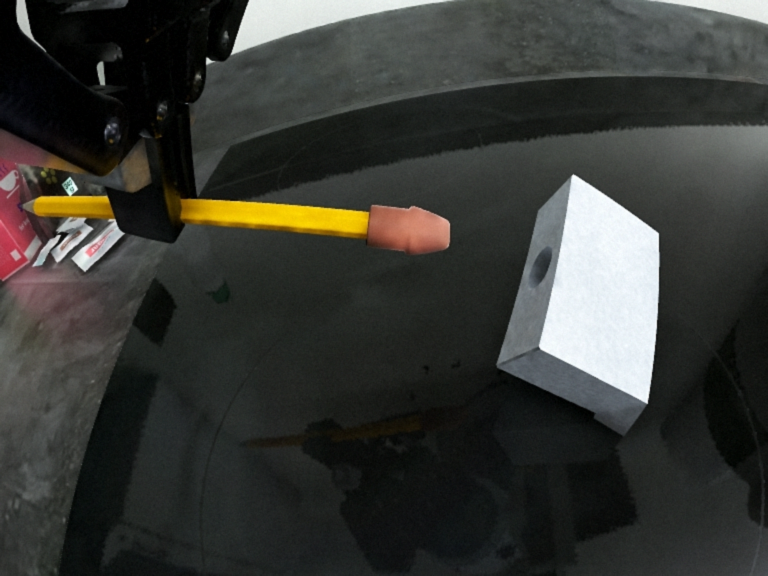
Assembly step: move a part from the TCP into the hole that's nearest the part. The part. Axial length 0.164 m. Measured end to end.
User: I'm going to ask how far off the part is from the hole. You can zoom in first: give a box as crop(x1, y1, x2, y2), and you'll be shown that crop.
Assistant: crop(180, 0, 620, 440)
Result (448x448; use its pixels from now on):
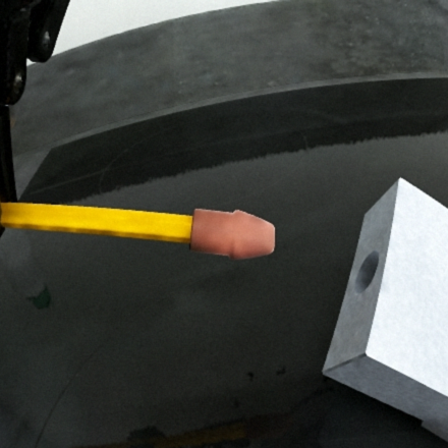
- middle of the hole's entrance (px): [366, 272]
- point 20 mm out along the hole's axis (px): [308, 240]
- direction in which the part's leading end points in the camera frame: [0.99, 0.11, 0.02]
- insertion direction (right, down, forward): [0.90, 0.44, 0.02]
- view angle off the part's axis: 80°
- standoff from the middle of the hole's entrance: 29 mm
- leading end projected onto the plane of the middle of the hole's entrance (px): [363, 287]
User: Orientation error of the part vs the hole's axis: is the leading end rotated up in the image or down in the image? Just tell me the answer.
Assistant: up
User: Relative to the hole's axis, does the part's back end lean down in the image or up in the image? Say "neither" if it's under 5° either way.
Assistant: down
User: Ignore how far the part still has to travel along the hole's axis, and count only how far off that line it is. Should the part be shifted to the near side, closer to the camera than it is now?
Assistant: No
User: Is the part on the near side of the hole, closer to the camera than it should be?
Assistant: Yes
